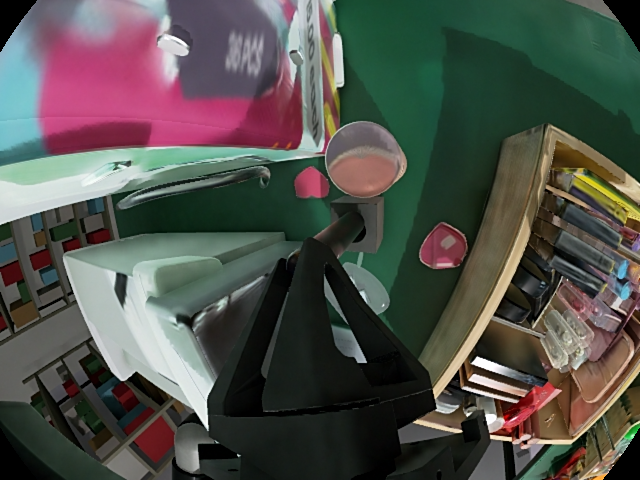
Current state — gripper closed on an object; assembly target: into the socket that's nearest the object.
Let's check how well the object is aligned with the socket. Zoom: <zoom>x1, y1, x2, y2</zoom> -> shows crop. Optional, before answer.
<zoom>290, 170, 390, 270</zoom>
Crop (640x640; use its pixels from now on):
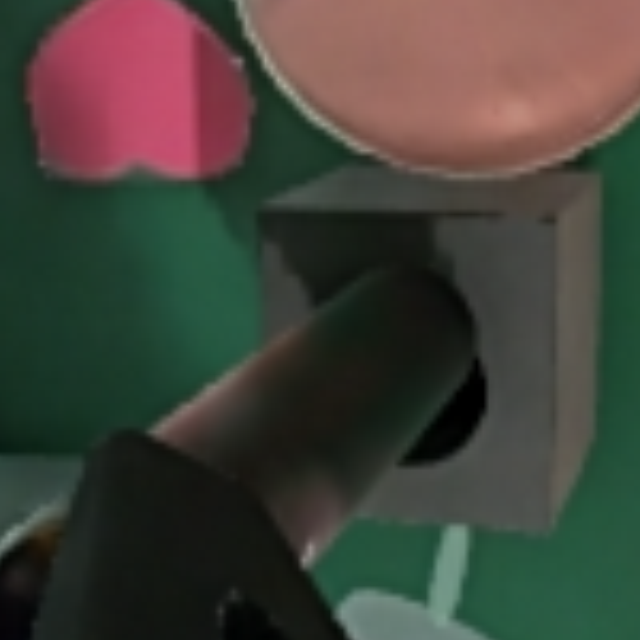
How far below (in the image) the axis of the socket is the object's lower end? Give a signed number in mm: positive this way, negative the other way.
-7.5
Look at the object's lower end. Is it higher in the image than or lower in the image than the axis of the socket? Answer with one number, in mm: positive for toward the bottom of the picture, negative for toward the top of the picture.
-7.5
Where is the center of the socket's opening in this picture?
(408, 389)
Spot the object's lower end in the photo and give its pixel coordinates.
(407, 334)
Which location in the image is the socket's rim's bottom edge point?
(405, 465)
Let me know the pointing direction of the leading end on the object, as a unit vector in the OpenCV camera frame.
[0.35, -0.28, 0.89]
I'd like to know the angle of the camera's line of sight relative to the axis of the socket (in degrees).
20°
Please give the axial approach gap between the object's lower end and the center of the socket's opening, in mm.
1.1 mm
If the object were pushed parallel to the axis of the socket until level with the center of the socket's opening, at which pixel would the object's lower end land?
(409, 332)
